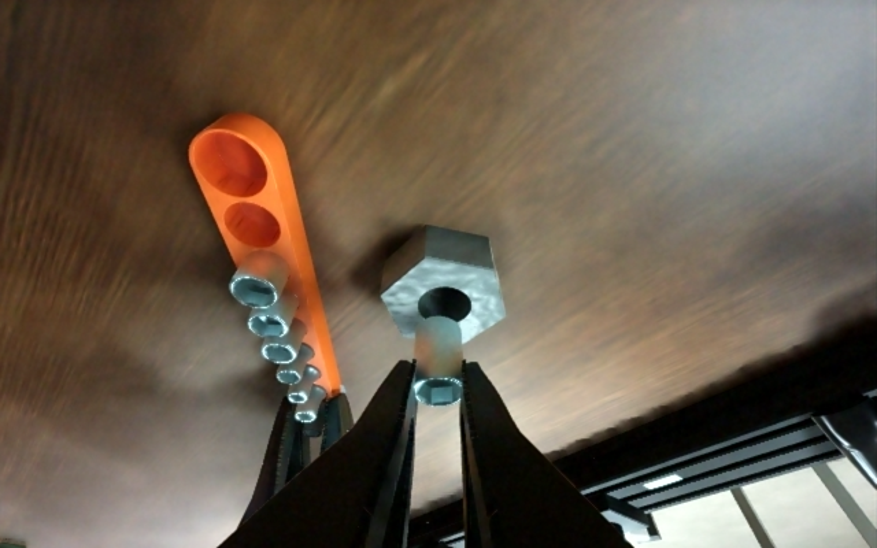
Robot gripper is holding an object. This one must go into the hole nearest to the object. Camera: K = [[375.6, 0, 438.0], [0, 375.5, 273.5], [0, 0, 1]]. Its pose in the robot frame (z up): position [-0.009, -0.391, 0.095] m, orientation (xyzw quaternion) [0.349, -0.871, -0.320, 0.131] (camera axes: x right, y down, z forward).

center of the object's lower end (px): [438, 331]
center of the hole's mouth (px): [444, 306]
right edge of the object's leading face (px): [461, 331]
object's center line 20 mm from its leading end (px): [438, 389]
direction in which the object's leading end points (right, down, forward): [0.00, -0.63, 0.78]
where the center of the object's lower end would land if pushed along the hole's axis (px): [438, 319]

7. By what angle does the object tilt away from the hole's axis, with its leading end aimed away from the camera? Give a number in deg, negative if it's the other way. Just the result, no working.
1

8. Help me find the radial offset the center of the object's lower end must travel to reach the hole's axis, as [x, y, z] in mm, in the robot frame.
[2.6, -5.4, 0.0]

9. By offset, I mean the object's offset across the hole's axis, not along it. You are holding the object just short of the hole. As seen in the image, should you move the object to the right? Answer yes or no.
Yes

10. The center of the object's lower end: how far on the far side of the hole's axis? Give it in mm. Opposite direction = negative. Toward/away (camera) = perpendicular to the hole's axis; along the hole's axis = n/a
5.7

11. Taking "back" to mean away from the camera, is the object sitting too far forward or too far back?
too far back

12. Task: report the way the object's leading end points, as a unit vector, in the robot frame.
[-0.02, 0.01, -1.00]

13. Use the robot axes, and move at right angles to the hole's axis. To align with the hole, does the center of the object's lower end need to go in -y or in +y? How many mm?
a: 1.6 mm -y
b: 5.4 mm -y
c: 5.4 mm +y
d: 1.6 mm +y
b

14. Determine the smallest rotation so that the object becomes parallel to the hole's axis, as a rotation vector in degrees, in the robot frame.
[-1, -1, 0]

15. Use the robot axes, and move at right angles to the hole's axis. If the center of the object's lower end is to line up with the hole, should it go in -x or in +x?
+x
